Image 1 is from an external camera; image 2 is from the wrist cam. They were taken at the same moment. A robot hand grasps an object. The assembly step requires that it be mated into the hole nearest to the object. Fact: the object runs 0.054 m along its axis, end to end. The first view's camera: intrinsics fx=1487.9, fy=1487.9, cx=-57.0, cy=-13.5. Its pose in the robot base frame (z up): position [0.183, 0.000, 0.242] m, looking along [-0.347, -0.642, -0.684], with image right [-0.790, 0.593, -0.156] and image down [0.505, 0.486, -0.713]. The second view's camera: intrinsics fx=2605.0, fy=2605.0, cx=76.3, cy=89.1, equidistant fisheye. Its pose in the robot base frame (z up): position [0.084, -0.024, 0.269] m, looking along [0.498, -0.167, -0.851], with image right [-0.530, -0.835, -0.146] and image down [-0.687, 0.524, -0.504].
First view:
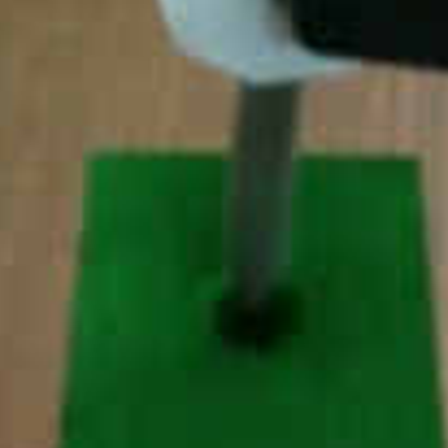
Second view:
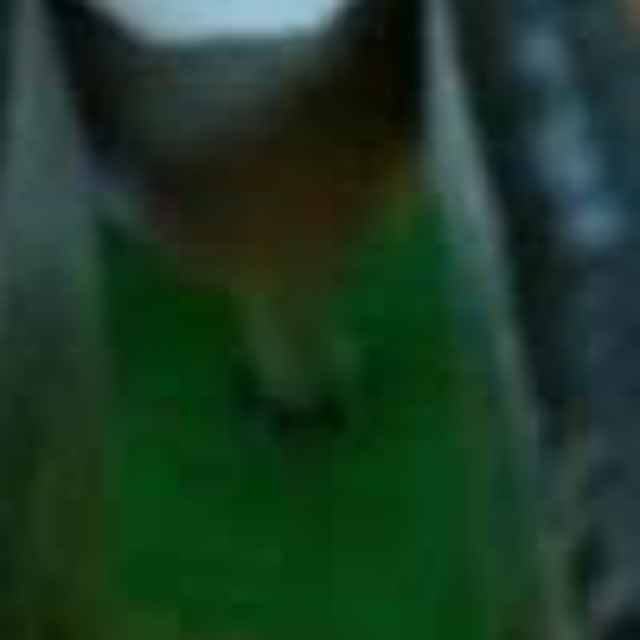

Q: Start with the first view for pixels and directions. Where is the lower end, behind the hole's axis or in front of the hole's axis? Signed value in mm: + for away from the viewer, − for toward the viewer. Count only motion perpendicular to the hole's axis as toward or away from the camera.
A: +0.1
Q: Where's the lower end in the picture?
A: [252, 298]
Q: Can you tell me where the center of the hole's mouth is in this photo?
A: [249, 308]
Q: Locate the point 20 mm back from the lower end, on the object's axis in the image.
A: [265, 128]
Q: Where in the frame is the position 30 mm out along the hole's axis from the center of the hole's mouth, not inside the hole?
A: [242, 48]
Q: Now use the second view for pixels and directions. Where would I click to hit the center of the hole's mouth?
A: [304, 399]
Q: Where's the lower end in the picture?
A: [304, 395]
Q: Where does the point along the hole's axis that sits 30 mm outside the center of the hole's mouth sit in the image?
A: [257, 126]
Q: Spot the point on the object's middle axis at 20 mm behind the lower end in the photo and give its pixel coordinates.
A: [281, 246]
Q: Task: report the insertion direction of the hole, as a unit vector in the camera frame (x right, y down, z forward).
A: [0.15, 0.50, 0.85]
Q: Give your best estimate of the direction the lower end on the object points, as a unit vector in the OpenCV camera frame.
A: [0.13, 0.45, 0.88]
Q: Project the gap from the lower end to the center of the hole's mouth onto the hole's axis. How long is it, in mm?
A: 1.2 mm
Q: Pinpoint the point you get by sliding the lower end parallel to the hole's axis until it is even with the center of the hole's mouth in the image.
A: [305, 404]
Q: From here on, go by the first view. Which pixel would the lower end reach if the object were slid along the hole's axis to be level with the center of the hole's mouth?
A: [252, 307]
